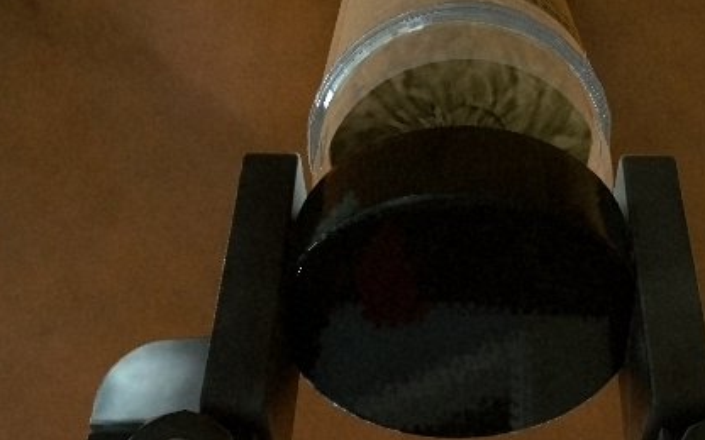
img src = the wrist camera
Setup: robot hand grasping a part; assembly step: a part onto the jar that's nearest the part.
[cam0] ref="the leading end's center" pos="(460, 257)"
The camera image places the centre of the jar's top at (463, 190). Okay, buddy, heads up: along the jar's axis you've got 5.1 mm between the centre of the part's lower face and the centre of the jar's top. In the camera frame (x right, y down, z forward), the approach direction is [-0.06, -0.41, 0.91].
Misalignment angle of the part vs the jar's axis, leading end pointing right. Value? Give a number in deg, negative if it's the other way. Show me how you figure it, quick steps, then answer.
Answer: Leading end at (460, 257)
10 mm back along its center line: (461, 314)
If it were straight, that would be at (463, 300)
The difference has a component of 2.8 px left
At about 8.12 px/mm, that's 2.8 / 8.12 = 0.3 mm
Its rear end leans asin(0.3 / 10) = 2° that way, so its leading end points right
=> 2

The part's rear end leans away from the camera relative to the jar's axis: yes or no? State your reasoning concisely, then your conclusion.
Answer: If it were straight, the part would be seen about 31° from end-on
It's seen about 44° from end-on
Its rear end leans 44 - 31 = 13° away from the camera, so its leading end points toward the camera
=> yes

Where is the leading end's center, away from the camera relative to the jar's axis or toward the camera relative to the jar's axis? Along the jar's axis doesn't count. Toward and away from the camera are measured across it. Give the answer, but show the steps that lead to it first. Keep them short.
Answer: Leading end at (460, 257), jar at (463, 190)
Gap along the axis ≈ 5.1 mm
Pushed straight on, it lands at (459, 237)
Its miss has a component of 46.6 px away from the camera
Scale that way ≈ 6.52 px/mm
Offset = 46.6 / 6.52 = 7.1 mm
=> away

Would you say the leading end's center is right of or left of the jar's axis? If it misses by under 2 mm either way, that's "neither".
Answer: neither
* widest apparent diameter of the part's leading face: 337 px
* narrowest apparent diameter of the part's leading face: 244 px
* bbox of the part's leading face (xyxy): [292, 123, 628, 368]
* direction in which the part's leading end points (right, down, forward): [-0.03, -0.60, 0.80]
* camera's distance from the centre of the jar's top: 14.2 cm
